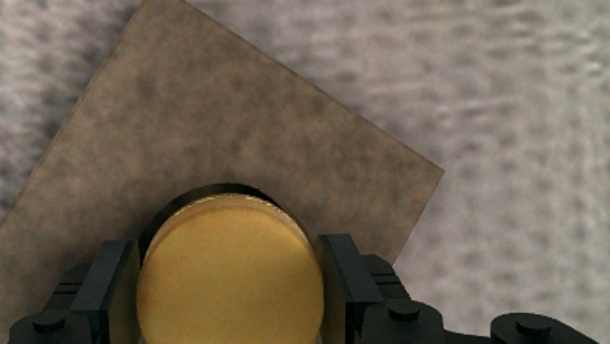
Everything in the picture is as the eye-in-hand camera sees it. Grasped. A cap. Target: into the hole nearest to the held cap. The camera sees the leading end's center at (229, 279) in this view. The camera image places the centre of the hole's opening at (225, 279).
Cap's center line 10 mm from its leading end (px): (230, 291)
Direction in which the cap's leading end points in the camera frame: [-0.04, -0.03, 1.00]
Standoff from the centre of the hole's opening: 4 mm
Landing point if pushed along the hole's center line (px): (226, 276)
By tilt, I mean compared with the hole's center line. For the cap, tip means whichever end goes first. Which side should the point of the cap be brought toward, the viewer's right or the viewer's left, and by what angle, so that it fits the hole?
The viewer's left, 10°
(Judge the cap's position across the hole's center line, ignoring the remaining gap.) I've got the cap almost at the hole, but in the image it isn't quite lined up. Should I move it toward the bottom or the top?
bottom
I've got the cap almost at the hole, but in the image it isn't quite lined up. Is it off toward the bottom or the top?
top
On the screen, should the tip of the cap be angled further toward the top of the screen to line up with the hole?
No
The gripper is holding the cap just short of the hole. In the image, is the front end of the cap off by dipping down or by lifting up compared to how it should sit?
up
